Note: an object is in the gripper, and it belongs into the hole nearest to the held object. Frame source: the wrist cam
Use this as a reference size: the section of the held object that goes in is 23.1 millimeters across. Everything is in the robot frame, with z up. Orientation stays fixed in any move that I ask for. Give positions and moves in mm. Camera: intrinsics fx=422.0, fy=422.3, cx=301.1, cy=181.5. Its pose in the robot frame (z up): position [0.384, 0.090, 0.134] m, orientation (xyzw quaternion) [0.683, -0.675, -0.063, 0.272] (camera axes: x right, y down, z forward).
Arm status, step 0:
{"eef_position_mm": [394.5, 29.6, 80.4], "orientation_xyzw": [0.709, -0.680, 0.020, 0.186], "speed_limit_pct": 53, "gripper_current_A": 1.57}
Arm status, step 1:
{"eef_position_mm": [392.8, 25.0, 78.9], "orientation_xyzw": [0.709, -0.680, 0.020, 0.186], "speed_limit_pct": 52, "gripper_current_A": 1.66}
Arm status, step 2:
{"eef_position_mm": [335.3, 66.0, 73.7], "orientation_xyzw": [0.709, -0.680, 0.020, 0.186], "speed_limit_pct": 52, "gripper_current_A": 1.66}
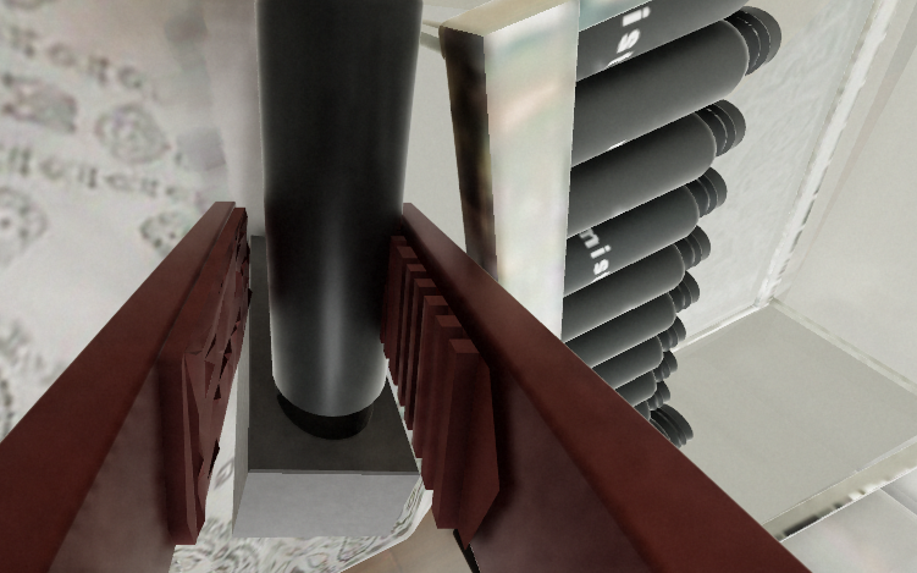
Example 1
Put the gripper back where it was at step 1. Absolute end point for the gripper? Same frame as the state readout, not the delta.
[392.8, 25.0, 78.9]
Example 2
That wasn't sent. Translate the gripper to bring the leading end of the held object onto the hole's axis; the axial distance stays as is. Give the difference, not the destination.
[-0.8, -6.5, -8.7]
